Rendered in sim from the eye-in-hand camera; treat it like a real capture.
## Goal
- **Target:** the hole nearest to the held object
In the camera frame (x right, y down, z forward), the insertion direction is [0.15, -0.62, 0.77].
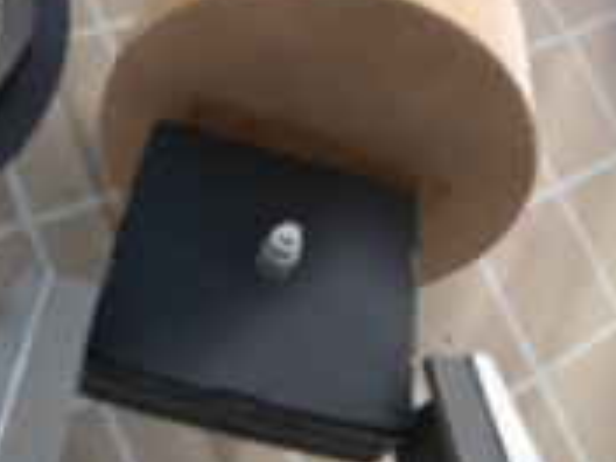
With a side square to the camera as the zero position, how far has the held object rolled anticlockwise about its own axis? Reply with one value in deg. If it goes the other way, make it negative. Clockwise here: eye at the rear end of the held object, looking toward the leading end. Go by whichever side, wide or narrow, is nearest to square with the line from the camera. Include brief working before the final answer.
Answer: Across its leading end, its midline runs from (150, 137) to (405, 210)
Square to the camera, that would run from (148, 153) to (412, 195)
So it's rolled about 10° clockwise
Answer: -10
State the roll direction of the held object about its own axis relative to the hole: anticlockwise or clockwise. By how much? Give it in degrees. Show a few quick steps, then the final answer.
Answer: Across its leading end, its midline runs from (150, 137) to (405, 210)
Matched to the hole, that would run from (152, 131) to (401, 215)
So it's rolled about 4° anticlockwise
Answer: Anticlockwise, 4°
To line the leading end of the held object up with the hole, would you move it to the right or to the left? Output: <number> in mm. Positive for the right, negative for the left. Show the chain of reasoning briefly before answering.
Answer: Leading end at (280, 175), hole at (314, 168)
Gap along the axis ≈ 6.9 mm
Pushed straight in, it lands at (284, 152)
Its miss has a component of 32.0 px to the left
Scale that way ≈ 4.73 px/mm
Offset = 32.0 / 4.73 = 6.8 mm
Answer: 6.8
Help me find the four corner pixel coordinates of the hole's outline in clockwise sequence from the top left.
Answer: (196, 91), (456, 186), (418, 234), (172, 148)
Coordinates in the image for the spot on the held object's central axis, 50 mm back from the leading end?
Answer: (245, 389)
